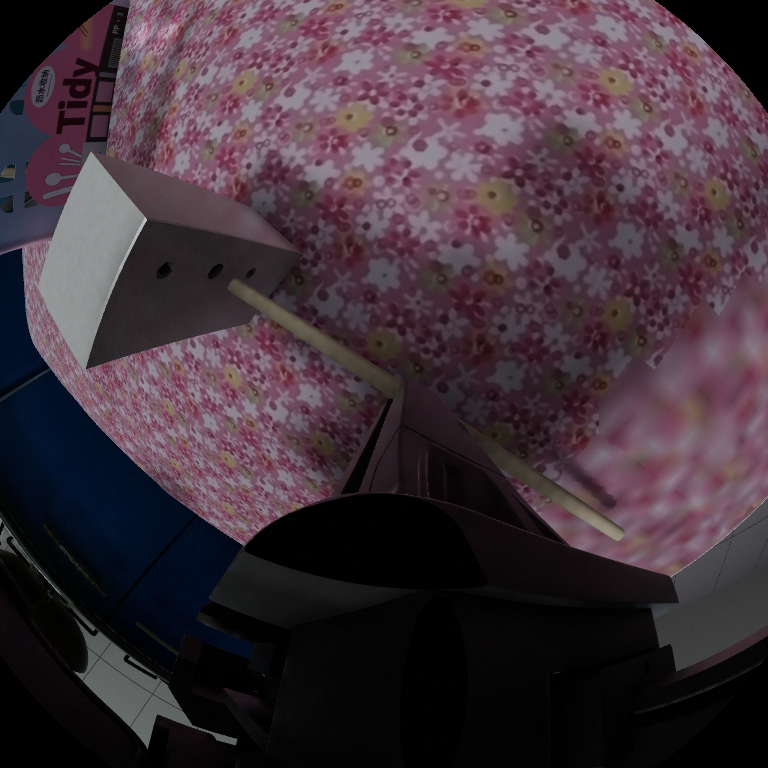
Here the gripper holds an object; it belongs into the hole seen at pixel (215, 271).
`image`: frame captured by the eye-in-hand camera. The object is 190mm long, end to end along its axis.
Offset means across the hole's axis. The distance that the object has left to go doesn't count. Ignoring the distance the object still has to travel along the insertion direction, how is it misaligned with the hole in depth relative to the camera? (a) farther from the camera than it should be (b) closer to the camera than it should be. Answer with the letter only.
a

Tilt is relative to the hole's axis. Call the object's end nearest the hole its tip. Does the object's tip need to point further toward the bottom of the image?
No

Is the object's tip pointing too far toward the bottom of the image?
Yes
